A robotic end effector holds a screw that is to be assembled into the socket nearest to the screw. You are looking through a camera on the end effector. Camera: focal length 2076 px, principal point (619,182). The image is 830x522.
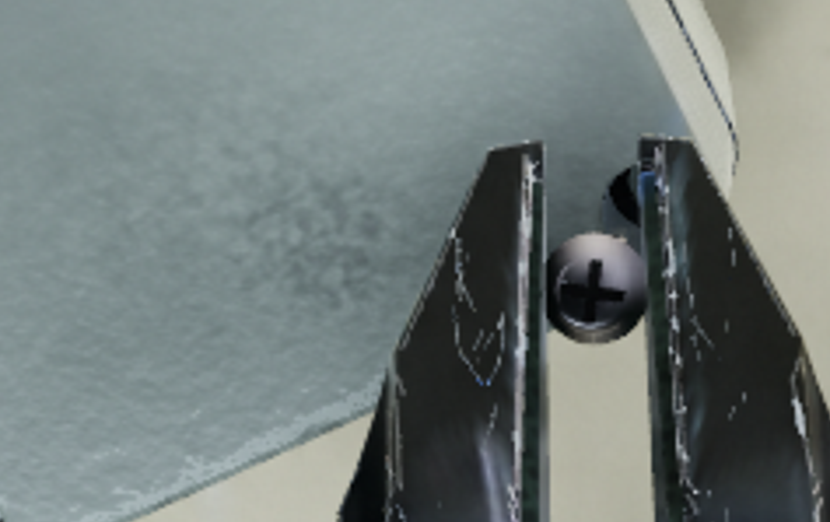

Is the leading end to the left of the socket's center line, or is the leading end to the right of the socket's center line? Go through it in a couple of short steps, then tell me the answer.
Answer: Leading end at (610,262), socket at (654,214)
Gap along the axis ≈ 2.3 mm
Pushed straight in, it lands at (612,253)
Its miss has a component of 37.0 px left
Scale that way ≈ 13.02 px/mm
Offset = 37.0 / 13.02 = 2.8 mm
Answer: Left
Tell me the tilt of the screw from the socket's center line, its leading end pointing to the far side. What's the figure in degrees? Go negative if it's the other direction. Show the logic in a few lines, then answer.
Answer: If it were straight, the screw would be seen about 18° from end-on
It's seen about 5° from end-on
Its back end leans 18 - 5 = 13° to the near side, so its leading end points to the far side
Answer: 13
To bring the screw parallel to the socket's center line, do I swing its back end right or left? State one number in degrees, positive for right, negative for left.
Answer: 2
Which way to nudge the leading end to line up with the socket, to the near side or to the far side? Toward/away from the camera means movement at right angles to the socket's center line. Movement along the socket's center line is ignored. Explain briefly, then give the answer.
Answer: Leading end at (610,262), socket at (654,214)
Gap along the axis ≈ 2.3 mm
Pushed straight in, it lands at (612,253)
Its miss has a component of 44.3 px to the far side
Scale that way ≈ 12.47 px/mm
Offset = 44.3 / 12.47 = 3.6 mm
Answer: Near side
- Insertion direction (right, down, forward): [0.04, -0.26, 0.96]
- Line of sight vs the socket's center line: 16°
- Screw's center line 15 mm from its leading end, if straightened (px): (600,327)
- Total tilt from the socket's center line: 13°
